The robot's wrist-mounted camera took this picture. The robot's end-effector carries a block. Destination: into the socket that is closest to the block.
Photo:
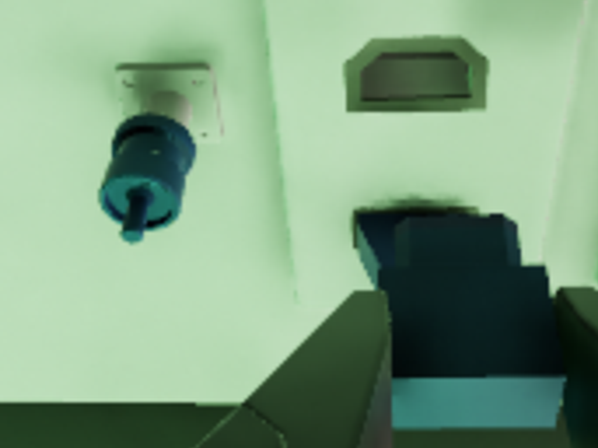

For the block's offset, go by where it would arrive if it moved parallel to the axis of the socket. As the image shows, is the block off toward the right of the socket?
Yes
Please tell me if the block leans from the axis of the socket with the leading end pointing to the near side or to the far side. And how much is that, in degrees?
3 degrees to the near side
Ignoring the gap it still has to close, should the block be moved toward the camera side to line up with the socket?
Yes
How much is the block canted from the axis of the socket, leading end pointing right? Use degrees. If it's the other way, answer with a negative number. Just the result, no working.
0
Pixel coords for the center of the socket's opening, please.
[416, 76]
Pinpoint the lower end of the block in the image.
[455, 233]
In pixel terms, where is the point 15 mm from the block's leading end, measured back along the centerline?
[463, 324]
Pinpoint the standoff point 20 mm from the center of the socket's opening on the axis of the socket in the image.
[421, 157]
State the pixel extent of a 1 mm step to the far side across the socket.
4.8
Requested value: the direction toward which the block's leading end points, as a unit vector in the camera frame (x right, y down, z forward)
[0.04, -0.72, 0.70]
